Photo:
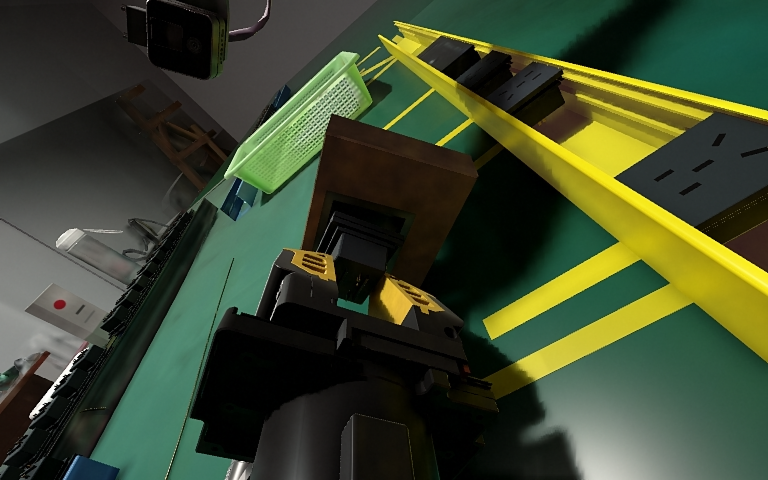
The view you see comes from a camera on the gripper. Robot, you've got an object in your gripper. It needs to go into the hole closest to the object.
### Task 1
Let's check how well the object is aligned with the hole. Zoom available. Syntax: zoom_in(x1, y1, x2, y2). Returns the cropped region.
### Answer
zoom_in(270, 160, 420, 310)
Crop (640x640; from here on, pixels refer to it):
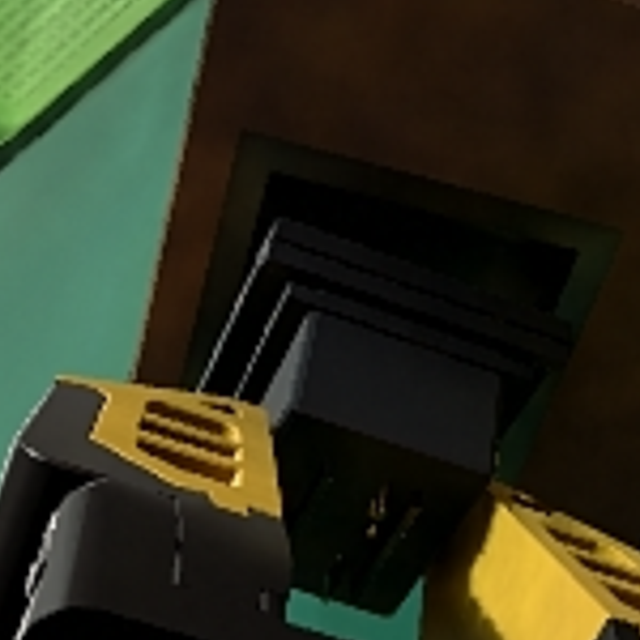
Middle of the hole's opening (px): [384, 337]
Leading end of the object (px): [371, 367]
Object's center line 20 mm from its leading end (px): [352, 476]
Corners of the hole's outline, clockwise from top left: [269, 170], [579, 250], [483, 479], [206, 415]
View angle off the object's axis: 48 deg
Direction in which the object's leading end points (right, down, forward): [0.08, -0.73, 0.68]
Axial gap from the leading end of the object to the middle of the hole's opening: 9.3 mm
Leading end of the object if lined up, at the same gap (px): [380, 376]
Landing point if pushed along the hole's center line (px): [376, 328]

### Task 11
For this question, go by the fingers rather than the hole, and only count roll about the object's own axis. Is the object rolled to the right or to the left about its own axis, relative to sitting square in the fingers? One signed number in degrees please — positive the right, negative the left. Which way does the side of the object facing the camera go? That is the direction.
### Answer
0

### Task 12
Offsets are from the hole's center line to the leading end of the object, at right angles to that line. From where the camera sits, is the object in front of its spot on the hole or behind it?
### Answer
in front

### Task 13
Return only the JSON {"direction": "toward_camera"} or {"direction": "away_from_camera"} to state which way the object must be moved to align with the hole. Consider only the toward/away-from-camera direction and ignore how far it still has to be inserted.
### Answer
{"direction": "away_from_camera"}

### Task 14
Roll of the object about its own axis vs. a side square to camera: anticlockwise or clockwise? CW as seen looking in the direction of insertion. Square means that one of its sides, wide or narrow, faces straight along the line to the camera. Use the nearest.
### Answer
Clockwise

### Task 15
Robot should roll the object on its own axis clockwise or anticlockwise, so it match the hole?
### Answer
anticlockwise

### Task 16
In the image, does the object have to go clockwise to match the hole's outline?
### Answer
No.

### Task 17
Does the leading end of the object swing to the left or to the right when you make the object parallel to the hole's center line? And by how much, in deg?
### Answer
3 deg left

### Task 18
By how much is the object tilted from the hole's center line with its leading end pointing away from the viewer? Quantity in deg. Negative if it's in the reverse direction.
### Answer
-9

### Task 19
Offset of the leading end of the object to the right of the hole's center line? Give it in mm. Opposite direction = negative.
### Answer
-1.4

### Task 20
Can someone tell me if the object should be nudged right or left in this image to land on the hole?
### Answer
It should be nudged right.
